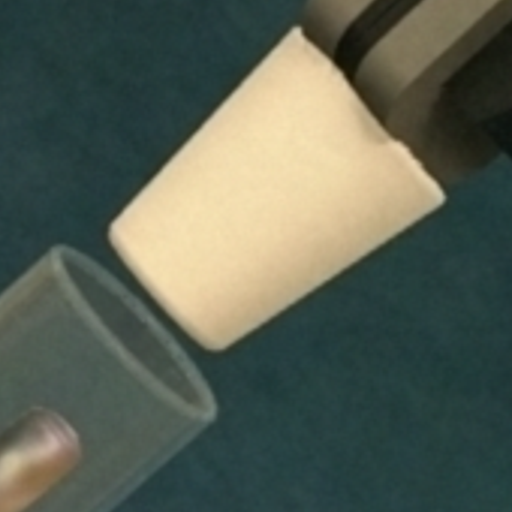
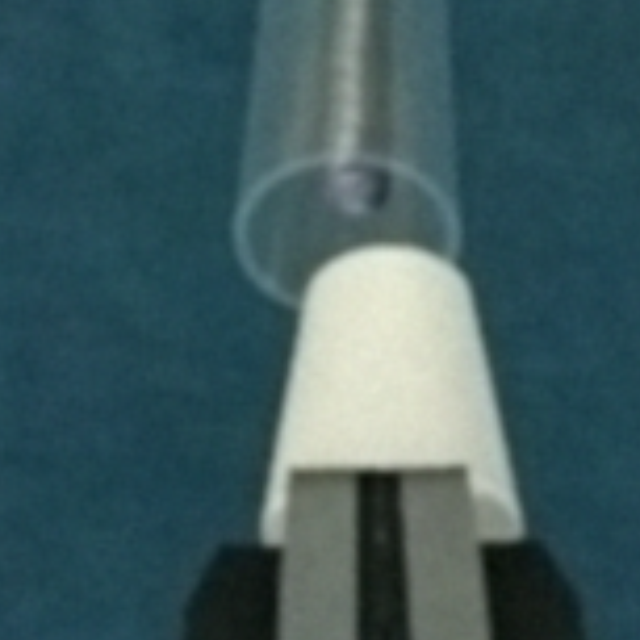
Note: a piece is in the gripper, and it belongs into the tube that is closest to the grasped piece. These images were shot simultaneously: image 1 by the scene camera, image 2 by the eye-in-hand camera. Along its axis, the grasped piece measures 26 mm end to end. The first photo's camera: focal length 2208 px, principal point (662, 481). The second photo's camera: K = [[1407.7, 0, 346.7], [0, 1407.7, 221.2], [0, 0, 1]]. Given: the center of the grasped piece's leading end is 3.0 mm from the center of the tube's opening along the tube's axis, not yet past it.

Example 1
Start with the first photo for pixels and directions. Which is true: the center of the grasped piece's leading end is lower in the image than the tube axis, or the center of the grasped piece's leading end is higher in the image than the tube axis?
Higher
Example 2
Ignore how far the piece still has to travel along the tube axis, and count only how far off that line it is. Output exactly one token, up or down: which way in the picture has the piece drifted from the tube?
up
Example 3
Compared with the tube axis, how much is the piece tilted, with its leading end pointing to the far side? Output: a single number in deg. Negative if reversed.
-3.8
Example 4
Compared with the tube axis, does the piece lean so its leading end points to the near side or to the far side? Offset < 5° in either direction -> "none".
none
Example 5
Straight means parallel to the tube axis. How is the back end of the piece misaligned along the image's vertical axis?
Tilted down
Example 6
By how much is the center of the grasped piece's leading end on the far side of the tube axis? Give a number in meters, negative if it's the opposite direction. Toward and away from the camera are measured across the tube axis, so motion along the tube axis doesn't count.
0.0056
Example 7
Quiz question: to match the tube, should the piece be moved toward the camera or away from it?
Toward it
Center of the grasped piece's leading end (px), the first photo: (161, 292)
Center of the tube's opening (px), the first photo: (138, 331)
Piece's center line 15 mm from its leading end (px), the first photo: (284, 188)
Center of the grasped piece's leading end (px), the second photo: (388, 297)
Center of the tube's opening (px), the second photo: (347, 242)
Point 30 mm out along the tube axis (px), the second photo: (341, 506)
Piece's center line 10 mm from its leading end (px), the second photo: (389, 383)
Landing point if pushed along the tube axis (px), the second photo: (387, 275)
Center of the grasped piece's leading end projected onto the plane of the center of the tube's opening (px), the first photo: (137, 313)
